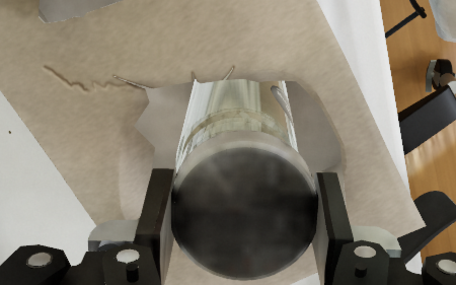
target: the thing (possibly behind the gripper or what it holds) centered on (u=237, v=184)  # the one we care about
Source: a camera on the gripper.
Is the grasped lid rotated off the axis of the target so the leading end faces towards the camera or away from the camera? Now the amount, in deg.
7 deg away
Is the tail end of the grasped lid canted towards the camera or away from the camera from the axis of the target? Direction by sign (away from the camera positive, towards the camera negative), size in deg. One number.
-7
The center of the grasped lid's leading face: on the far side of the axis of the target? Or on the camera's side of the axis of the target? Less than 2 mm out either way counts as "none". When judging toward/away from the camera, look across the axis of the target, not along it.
none
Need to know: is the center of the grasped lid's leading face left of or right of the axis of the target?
Right
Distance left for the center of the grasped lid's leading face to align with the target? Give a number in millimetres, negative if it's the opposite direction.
2.2
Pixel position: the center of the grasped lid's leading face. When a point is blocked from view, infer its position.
[244, 198]
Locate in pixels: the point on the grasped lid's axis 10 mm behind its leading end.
[244, 211]
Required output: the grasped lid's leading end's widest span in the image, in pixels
143
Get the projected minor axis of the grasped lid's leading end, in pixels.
133
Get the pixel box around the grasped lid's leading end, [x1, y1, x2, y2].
[172, 129, 314, 262]
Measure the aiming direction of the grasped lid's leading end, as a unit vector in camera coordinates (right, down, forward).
[-0.03, -0.31, 0.95]
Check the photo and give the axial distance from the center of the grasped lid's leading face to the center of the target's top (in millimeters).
10.2
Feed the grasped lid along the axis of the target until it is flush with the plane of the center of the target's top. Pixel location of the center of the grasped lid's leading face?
[244, 183]
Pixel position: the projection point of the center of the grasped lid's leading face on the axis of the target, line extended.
[237, 199]
